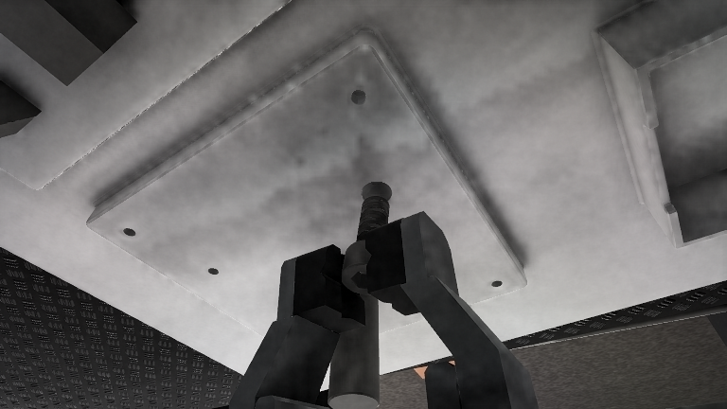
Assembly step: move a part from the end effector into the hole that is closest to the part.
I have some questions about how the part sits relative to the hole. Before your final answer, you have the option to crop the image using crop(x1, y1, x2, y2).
crop(320, 150, 460, 290)
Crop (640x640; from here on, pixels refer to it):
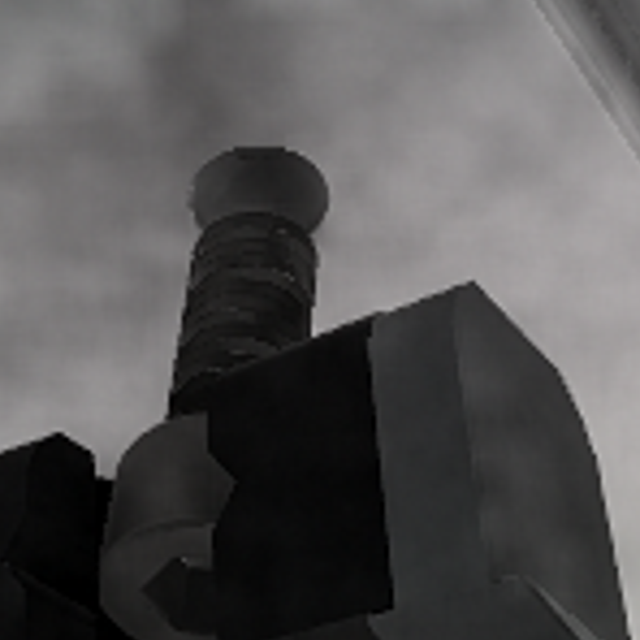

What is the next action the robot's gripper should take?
Tilt the part's tail end 5° right and 3° away from the camera, pivoting on its leading end. Shift the part 0.003 m toward the camera. Then guide it straight in.
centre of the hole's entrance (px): (258, 200)
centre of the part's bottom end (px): (255, 254)
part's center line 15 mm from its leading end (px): (234, 420)
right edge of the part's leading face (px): (318, 257)
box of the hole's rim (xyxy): [190, 147, 327, 250]
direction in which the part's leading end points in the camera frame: [0.11, -0.65, 0.75]
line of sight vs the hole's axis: 42°
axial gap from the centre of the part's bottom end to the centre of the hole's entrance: 0.001 m
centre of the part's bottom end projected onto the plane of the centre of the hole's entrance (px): (255, 239)
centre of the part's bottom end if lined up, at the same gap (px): (259, 215)
